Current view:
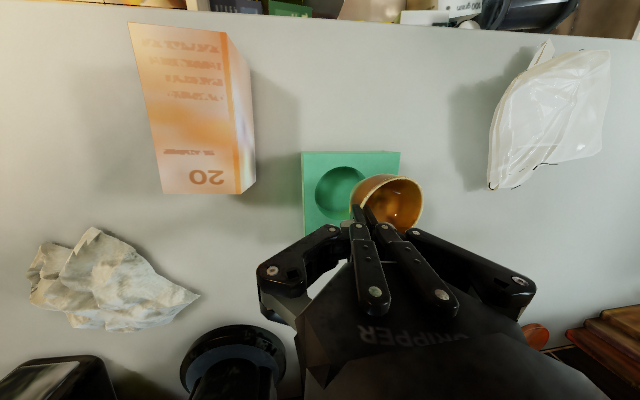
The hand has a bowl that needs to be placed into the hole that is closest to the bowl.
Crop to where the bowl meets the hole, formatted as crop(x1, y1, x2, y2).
crop(280, 120, 420, 260)
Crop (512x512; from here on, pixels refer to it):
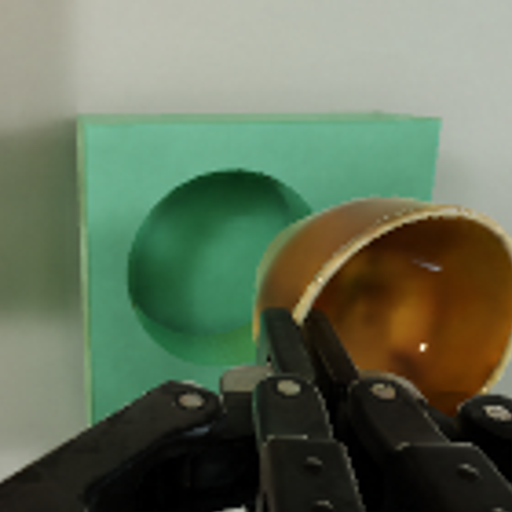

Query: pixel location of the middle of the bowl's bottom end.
[306, 270]

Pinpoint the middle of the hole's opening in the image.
[228, 272]

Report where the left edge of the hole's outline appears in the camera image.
[126, 276]

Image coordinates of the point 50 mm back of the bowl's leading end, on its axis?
[409, 341]

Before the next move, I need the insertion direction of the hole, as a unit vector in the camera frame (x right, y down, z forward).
[-0.14, -0.30, 0.94]

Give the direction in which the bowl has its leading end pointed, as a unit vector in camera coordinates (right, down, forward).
[-0.32, -0.39, 0.86]

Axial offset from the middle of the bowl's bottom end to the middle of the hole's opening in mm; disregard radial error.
Hard to tell from this far: roughly 0 to 16 mm. A closer look would help.

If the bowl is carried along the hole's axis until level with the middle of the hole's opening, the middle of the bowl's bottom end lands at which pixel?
[296, 263]

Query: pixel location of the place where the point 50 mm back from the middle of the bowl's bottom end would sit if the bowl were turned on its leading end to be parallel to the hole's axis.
[379, 325]

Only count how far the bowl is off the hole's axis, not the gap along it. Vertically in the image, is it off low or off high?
High

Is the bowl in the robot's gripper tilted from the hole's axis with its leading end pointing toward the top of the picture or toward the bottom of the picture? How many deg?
up, 6 degrees

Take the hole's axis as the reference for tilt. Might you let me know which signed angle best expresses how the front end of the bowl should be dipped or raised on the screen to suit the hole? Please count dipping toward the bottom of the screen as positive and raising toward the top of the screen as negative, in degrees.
+6°

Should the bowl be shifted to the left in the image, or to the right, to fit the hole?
It should be shifted to the left.

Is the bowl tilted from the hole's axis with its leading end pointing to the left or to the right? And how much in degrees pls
left, 11 degrees
